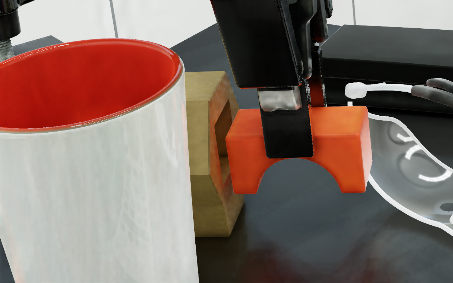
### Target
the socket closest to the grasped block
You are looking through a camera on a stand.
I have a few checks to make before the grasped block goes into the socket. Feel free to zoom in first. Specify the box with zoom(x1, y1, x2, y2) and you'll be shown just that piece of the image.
zoom(150, 10, 420, 280)
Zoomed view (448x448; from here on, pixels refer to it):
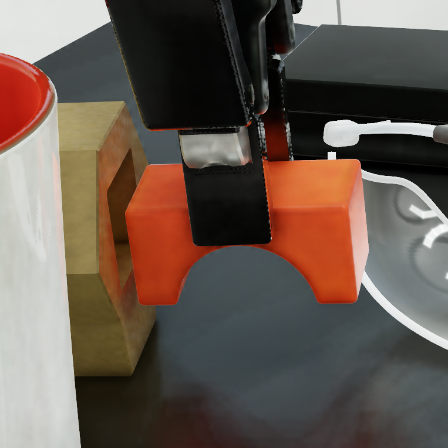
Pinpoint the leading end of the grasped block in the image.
[141, 234]
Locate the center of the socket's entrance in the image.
[126, 218]
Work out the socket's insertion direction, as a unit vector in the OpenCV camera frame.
[-0.97, 0.02, 0.26]
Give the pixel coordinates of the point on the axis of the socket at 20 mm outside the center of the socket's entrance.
[195, 216]
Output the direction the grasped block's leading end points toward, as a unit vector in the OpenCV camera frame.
[-0.97, 0.02, 0.25]
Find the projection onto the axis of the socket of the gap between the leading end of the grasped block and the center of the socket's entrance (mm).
5.1 mm
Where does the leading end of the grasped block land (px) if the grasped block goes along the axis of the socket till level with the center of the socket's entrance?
[124, 234]
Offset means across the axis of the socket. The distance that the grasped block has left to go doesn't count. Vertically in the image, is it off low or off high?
Low
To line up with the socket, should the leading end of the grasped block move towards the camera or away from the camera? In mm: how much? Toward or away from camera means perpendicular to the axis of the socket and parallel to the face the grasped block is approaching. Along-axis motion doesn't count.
Away, 2.3 mm
